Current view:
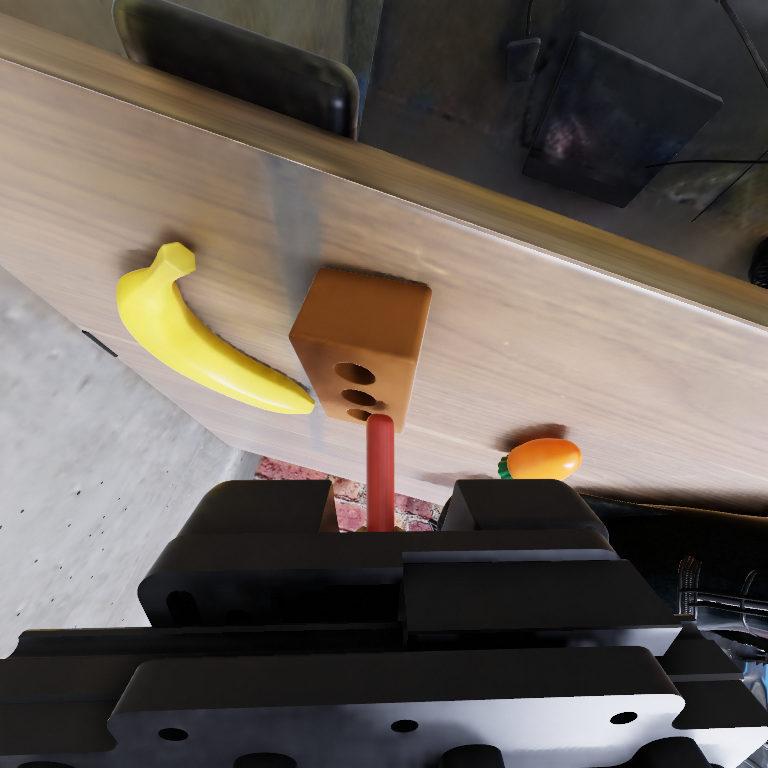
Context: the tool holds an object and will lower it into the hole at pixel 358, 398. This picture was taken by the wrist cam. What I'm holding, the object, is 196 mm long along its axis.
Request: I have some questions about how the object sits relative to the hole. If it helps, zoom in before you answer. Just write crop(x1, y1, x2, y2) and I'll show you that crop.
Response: crop(240, 340, 460, 560)
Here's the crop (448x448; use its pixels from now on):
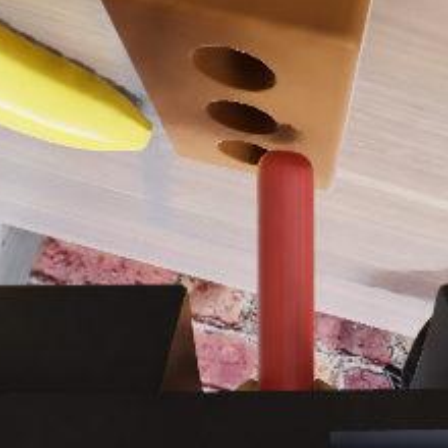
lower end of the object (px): [285, 151]
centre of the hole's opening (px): [241, 118]
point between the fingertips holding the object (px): [281, 395]
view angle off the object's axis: 75 degrees
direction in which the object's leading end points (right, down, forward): [0.07, -0.94, 0.35]
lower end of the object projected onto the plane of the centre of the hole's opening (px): [289, 134]
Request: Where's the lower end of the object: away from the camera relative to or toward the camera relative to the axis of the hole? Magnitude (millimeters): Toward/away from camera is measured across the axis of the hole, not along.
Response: 1.8 mm away
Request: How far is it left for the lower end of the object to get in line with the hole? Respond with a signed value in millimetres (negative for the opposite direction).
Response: 13.6
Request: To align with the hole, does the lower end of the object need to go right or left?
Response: left
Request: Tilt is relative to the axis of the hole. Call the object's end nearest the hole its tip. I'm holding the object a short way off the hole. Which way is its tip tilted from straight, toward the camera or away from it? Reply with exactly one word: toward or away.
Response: toward
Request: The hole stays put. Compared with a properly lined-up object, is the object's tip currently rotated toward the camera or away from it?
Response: The tip is rotated 4° toward the camera.
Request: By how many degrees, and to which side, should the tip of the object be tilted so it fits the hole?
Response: 10° to the right
